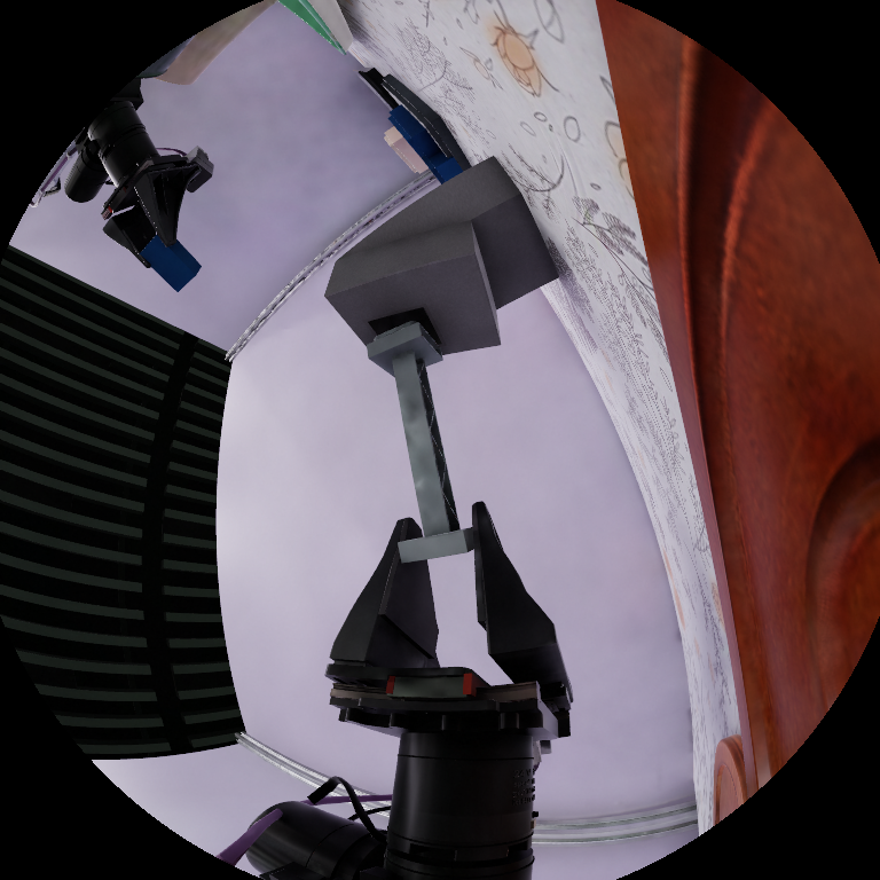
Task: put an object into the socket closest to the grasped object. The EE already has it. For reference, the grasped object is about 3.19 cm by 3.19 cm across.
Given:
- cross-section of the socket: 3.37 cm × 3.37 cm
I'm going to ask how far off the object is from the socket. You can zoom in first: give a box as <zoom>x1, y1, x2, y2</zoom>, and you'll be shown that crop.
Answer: <zoom>310, 270, 610, 570</zoom>
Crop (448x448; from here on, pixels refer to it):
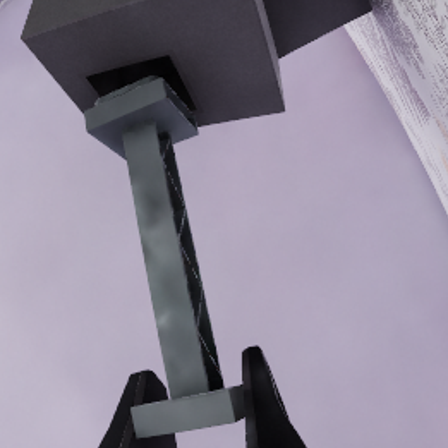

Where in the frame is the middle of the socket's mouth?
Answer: x=143, y=93

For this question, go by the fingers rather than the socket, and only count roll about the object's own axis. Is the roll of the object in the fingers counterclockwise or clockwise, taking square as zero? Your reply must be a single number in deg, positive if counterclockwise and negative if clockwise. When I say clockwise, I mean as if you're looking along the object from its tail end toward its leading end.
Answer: 2.4

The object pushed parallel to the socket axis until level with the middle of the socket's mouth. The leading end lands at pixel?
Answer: x=140, y=92

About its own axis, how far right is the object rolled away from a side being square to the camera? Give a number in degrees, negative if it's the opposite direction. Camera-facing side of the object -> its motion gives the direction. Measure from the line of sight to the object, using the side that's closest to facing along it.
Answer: -21.2

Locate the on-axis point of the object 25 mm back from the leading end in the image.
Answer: x=150, y=158

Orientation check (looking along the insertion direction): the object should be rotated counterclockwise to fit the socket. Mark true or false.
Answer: False

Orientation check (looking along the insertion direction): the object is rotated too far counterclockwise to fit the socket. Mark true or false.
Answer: True

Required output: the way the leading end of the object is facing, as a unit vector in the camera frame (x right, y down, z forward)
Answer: [-0.20, -0.94, 0.27]

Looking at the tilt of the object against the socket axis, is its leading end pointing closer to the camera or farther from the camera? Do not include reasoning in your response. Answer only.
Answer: Closer

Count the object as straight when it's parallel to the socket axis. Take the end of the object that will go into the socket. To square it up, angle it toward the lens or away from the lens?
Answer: Away from the lens

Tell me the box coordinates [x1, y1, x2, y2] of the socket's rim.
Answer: [85, 54, 197, 125]

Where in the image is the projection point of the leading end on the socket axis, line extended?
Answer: x=142, y=103

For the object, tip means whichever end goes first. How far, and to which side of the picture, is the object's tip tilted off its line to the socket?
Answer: 12.2° to the left

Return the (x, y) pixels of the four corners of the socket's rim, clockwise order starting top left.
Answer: x=85, y=76, x=168, y=54, x=197, y=110, x=122, y=125

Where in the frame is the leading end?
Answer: x=139, y=102
